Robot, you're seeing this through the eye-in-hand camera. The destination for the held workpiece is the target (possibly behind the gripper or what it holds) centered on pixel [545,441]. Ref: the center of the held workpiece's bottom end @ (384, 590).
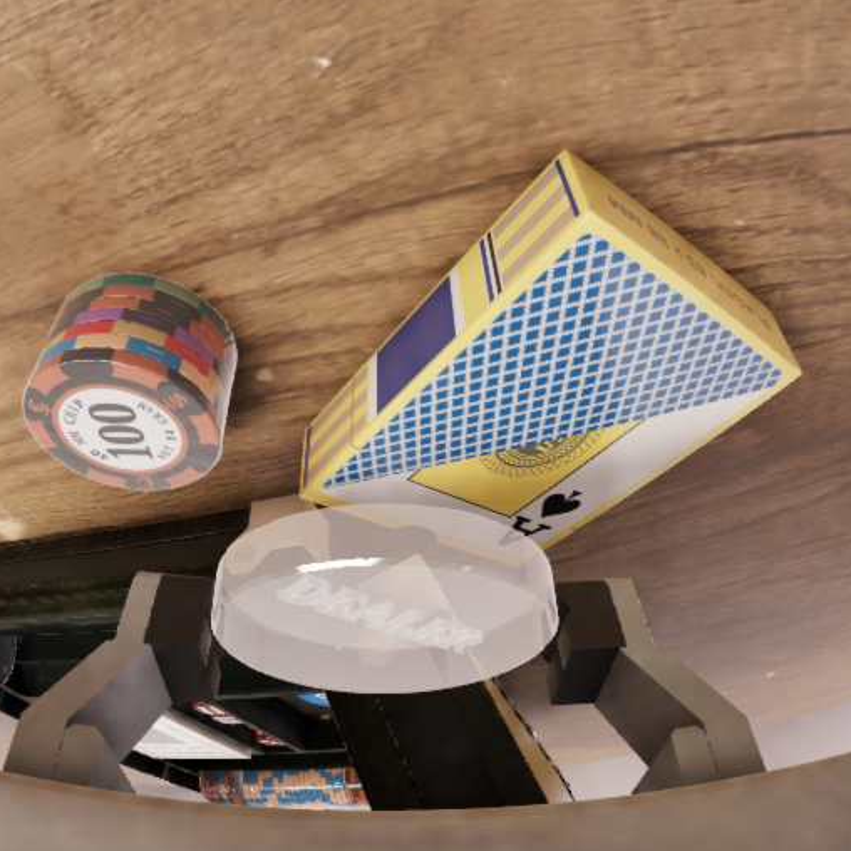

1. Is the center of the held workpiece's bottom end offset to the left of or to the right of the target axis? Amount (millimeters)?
Left, 33.4 mm
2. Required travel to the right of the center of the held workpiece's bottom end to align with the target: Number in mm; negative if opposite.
33.4
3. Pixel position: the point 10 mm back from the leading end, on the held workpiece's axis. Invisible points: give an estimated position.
(384, 641)
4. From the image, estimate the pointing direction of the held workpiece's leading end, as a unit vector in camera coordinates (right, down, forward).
[-0.03, -0.74, 0.67]
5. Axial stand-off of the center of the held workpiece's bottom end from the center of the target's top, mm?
29.6 mm
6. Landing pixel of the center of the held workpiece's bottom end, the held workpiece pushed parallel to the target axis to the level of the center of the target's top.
(383, 460)
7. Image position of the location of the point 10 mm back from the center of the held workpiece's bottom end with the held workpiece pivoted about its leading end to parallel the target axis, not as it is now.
(385, 641)
